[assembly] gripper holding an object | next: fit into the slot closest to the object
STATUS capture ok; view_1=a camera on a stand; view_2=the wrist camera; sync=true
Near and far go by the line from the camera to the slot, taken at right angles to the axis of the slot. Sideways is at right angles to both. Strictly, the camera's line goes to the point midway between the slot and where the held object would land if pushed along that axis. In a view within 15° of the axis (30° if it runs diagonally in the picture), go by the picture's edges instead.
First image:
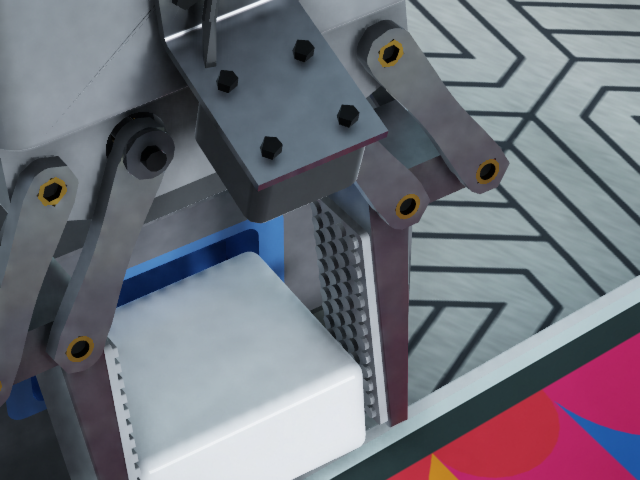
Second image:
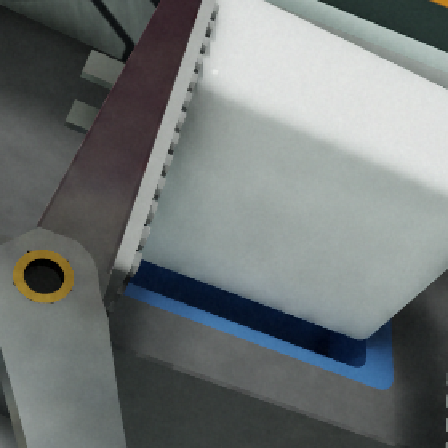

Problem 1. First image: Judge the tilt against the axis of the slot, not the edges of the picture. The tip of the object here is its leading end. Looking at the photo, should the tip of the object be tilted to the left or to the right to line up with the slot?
To the right.
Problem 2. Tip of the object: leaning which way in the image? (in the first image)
Left
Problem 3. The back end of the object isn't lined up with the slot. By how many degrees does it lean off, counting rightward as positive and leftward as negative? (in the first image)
+3°
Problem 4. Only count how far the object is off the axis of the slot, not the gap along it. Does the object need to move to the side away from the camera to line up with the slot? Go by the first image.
No
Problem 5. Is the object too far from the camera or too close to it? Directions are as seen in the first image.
Too far from the camera, by 3 mm.
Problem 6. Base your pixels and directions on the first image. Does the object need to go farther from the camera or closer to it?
Closer to the camera, by 3 mm.
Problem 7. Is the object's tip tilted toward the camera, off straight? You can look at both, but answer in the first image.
No.
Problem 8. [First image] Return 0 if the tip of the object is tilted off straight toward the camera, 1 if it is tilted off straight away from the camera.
1
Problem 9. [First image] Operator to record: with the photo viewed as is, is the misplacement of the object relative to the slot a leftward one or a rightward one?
Leftward
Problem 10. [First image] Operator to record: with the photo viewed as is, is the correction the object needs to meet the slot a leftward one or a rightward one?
Rightward
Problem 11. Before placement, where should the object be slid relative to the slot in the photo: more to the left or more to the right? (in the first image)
It should be slid more to the right.
